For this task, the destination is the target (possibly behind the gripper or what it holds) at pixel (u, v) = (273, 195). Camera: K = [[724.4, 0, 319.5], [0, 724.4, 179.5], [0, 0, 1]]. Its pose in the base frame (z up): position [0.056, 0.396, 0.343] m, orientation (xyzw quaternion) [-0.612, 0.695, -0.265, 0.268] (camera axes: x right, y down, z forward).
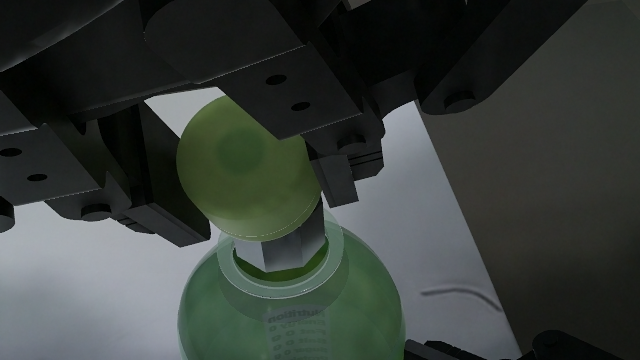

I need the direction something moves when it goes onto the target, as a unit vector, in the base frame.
[0.00, 0.00, -1.00]
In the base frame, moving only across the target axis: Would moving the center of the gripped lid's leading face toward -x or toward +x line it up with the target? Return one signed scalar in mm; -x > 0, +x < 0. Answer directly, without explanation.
-2.5
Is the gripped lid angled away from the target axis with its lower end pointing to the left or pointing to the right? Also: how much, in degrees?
right, 10°
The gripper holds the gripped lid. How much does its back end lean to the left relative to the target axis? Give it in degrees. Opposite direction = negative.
10
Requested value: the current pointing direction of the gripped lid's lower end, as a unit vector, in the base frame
[0.40, -0.15, -0.90]
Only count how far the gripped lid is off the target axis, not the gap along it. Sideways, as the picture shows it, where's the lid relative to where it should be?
Too far left
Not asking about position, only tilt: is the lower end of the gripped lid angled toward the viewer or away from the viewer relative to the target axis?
away
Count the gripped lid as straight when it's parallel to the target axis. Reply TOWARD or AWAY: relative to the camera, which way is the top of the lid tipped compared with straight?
TOWARD
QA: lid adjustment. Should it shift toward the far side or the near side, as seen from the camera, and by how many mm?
Far side, 2.4 mm
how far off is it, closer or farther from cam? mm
closer, 2.4 mm
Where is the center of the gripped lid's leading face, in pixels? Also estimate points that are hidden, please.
(260, 179)
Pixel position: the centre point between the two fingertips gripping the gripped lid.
(256, 174)
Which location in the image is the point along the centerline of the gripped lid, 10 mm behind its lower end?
(250, 164)
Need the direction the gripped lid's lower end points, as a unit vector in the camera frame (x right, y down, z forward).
[0.15, 0.33, 0.93]
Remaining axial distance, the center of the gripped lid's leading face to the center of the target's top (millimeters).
8.3 mm
